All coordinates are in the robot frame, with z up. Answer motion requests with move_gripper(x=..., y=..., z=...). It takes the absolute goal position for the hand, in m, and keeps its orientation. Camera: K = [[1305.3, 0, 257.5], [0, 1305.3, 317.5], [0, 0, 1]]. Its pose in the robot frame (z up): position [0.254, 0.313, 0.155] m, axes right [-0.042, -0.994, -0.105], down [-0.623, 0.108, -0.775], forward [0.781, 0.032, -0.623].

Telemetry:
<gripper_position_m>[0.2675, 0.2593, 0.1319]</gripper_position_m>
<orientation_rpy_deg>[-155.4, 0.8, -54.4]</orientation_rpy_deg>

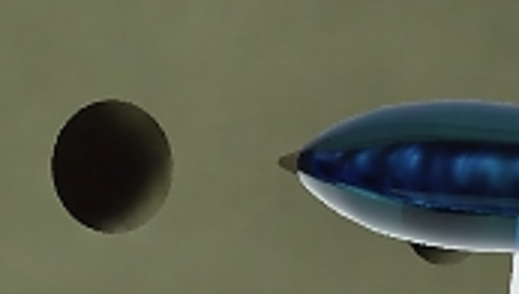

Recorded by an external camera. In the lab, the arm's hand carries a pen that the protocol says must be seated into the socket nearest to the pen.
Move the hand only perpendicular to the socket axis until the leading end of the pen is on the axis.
move_gripper(x=0.2666, y=0.2606, z=0.1321)
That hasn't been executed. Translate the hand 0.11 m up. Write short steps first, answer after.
Now at [0.2675, 0.2593, 0.1319]
Move by [0.0000, 0.0000, 0.1100]
x: 0.2675 + 0.0000 = 0.2675
y: 0.2593 + 0.0000 = 0.2593
z: 0.1319 + 0.1100 = 0.2419
Answer: move_gripper(x=0.2675, y=0.2593, z=0.2419)
